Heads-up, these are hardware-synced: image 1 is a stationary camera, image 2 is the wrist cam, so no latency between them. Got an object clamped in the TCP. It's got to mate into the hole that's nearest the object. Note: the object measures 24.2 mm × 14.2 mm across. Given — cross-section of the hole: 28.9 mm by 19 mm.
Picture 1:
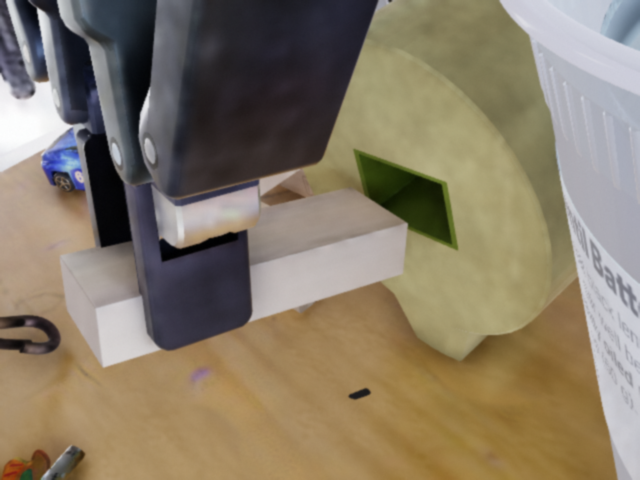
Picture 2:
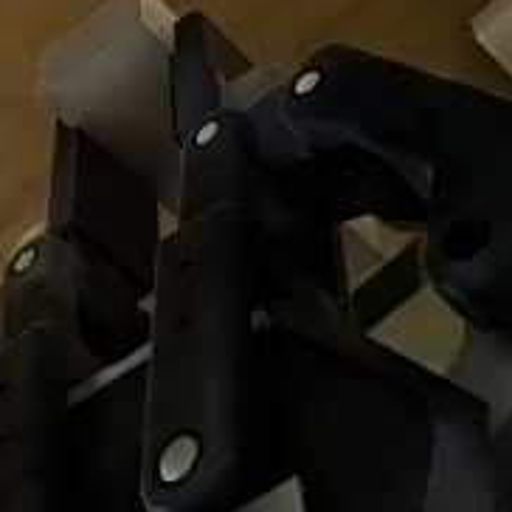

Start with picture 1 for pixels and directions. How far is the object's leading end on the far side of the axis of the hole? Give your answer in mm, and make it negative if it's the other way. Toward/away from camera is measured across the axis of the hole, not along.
1.8
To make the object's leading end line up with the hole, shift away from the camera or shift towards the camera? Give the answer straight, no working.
Towards
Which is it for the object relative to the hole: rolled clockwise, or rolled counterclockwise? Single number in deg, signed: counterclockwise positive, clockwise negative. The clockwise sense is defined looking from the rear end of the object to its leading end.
-2
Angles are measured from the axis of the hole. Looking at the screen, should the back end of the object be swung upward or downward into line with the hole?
downward
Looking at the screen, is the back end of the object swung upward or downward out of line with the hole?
upward
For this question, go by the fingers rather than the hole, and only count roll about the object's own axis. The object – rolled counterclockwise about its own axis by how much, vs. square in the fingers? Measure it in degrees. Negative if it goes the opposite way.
-2
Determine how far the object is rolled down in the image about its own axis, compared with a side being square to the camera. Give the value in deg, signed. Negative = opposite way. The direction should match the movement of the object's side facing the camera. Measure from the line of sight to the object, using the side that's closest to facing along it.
33
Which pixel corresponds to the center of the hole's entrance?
(404, 198)
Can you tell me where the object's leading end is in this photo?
(376, 229)
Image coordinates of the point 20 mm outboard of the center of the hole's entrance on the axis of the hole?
(350, 241)
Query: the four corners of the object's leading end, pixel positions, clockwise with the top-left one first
(351, 186), (408, 222), (403, 274), (348, 234)
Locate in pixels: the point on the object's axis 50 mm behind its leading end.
(195, 278)
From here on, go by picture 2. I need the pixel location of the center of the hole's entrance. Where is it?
(368, 304)
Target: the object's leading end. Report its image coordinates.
(332, 264)
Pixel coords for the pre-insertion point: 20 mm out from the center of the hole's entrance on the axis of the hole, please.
(300, 243)
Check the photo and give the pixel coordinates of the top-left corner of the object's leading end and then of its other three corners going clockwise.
(282, 268), (372, 212), (385, 259), (290, 317)
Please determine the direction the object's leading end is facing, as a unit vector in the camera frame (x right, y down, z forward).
[0.61, 0.62, 0.50]
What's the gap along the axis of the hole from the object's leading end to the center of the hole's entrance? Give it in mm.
11.0 mm
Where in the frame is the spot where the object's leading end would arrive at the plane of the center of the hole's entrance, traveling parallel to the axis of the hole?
(368, 297)
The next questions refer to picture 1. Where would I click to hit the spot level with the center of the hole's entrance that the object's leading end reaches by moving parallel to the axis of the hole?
(405, 206)
